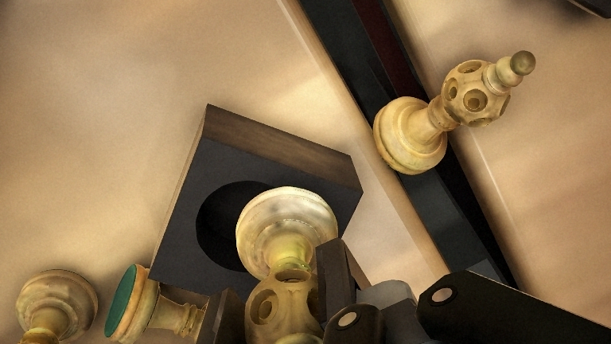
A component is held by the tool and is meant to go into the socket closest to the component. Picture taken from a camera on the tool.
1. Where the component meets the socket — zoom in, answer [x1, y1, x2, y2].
[160, 34, 470, 344]
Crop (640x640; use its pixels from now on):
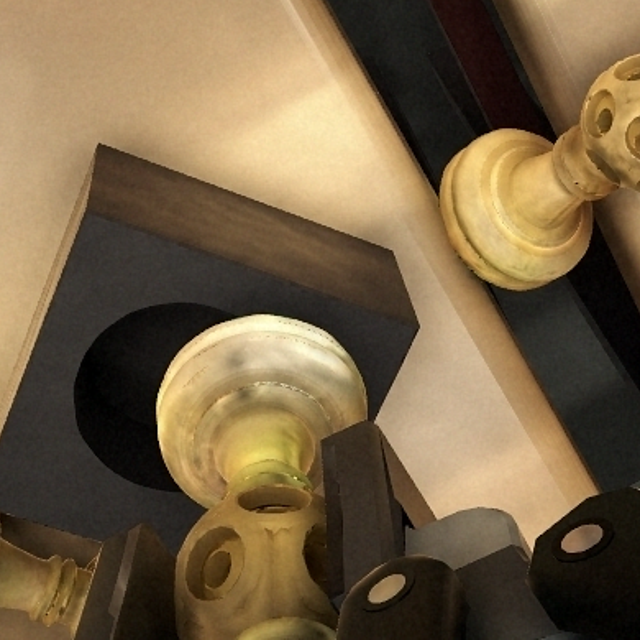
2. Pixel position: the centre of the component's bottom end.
[262, 405]
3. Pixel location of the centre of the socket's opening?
[180, 399]
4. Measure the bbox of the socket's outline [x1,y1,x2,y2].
[73, 302, 285, 492]
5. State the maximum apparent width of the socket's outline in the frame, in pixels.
213
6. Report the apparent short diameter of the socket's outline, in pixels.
189
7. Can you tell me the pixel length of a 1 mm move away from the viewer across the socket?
5.7
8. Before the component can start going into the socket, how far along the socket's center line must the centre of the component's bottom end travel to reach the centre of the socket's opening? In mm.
12.2 mm
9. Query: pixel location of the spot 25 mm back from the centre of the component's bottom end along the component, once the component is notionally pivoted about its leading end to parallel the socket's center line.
[272, 495]
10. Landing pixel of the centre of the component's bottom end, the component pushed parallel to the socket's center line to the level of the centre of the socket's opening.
[258, 368]
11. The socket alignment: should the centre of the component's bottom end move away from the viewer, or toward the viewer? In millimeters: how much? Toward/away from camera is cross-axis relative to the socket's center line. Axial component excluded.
4.8 mm away
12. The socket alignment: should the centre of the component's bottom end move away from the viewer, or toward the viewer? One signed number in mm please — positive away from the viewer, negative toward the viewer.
4.8
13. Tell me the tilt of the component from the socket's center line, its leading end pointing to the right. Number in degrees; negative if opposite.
1.1
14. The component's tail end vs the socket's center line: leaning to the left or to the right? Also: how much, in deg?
1.1° left
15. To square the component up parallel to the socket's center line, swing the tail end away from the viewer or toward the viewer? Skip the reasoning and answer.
Toward
